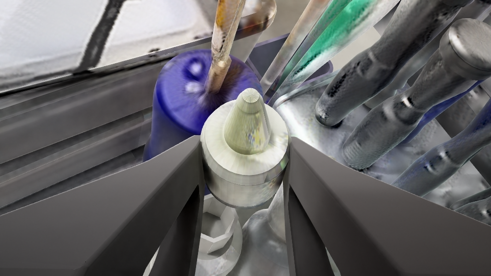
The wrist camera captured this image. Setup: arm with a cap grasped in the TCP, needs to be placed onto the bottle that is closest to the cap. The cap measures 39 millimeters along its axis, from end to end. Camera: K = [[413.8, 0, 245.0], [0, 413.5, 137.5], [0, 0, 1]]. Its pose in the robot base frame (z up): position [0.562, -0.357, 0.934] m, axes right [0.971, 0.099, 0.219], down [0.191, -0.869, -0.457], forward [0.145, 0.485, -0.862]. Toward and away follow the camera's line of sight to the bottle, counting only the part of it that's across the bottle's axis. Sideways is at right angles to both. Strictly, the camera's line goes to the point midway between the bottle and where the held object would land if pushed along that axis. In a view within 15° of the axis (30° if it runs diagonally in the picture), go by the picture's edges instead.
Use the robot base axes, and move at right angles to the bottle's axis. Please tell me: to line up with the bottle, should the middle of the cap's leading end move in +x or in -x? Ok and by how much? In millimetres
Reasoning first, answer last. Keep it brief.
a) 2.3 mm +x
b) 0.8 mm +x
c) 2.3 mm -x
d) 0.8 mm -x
Move right ≈ -1.3 mm, along [0.94, -0.34, 0.00]
Move away from the camera ≈ -3.3 mm, along [0.34, 0.94, 0.00]
x: -1.3 × 0.94 + -3.3 × 0.34 = -2.3 mm
=> c
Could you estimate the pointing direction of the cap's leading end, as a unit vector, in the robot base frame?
[0.19, 0.01, -0.98]
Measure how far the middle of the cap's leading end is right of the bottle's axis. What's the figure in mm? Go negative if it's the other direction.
1.3
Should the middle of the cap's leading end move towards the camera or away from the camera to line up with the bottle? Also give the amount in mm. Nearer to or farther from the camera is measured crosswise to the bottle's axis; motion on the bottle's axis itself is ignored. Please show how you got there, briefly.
Leading end at [242, 171], bottle at [213, 217]
Gap along the axis ≈ 36.9 mm
Pushed straight on, it lands at [220, 211]
Its miss has a component of 8.7 px away from the camera
Scale that way ≈ 2.68 px/mm
Offset = 8.7 / 2.68 = 3.2 mm
=> towards, 3.2 mm
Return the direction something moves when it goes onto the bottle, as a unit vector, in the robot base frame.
[0.00, 0.00, -1.00]
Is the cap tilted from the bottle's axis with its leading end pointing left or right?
right
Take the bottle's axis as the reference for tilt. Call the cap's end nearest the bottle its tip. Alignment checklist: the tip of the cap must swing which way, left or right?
left
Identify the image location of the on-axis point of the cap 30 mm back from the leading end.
[245, 116]
